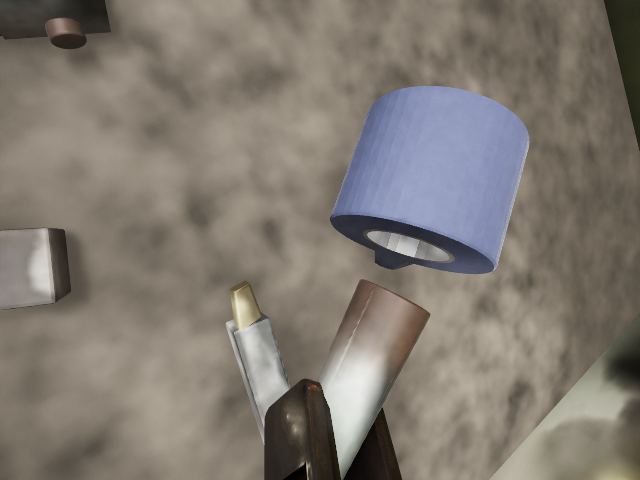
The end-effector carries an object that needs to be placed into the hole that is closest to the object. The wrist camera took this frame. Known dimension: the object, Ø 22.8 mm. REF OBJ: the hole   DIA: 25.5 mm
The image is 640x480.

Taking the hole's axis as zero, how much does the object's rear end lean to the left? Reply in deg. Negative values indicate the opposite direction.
9
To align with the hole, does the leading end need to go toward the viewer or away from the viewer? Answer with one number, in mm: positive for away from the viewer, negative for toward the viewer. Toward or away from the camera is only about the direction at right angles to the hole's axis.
1
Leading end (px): [394, 295]
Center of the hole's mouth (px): [406, 246]
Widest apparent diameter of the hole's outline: 85 px
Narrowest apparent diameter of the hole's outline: 18 px
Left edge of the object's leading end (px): [360, 278]
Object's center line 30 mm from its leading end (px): [348, 389]
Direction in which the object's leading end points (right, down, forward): [0.46, -0.88, 0.11]
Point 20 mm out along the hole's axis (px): [387, 309]
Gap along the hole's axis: 16 mm
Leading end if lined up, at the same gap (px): [391, 295]
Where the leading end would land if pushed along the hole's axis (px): [410, 246]
